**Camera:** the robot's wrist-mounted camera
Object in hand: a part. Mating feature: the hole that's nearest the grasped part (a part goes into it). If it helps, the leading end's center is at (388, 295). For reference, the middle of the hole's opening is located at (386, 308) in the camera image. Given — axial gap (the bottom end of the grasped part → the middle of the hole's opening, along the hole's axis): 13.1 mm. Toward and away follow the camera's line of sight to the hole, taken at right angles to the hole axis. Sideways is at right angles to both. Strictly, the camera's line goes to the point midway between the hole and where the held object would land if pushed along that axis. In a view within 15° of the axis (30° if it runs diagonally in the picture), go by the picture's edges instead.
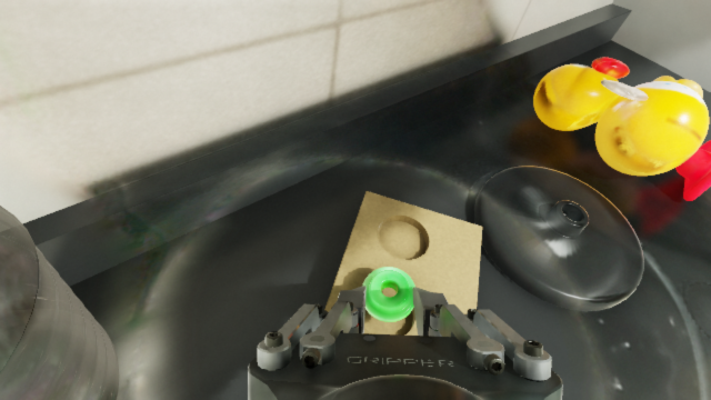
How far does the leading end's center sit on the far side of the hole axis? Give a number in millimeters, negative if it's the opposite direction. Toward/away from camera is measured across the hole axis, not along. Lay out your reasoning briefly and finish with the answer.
Leading end at (388, 295), hole at (386, 308)
Gap along the axis ≈ 13.1 mm
Pushed straight in, it lands at (384, 304)
Its miss has a component of 2.6 px away from the camera
Scale that way ≈ 1.44 px/mm
Offset = 2.6 / 1.44 = 1.8 mm
Final answer: 1.8
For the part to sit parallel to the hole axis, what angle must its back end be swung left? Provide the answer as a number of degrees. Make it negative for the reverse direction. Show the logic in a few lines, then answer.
Leading end at (388, 295)
10 mm back along its center line: (389, 289)
If it were straight, that would be at (392, 287)
The difference has a component of 1.8 px left
At about 1.73 px/mm, that's 1.8 / 1.73 = 1.0 mm
Its back end leans asin(1.0 / 10) = 6° that way, so its leading end points right
Final answer: -6
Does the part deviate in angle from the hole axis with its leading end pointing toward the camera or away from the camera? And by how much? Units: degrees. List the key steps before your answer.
Leading end at (388, 295)
10 mm back along its center line: (389, 289)
If it were straight, that would be at (392, 287)
The difference has a component of 2.9 px toward the camera
At about 1.5 px/mm, that's 2.9 / 1.5 = 1.9 mm
Its back end leans asin(1.9 / 10) = 11° that way, so its leading end points away from the camera
Final answer: 11° away
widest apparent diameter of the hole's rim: 62 px
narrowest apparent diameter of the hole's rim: 55 px
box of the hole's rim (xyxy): [356, 280, 416, 338]
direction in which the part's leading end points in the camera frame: [0.04, 0.53, 0.85]
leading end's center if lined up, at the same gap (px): (390, 299)
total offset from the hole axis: 3.0 mm
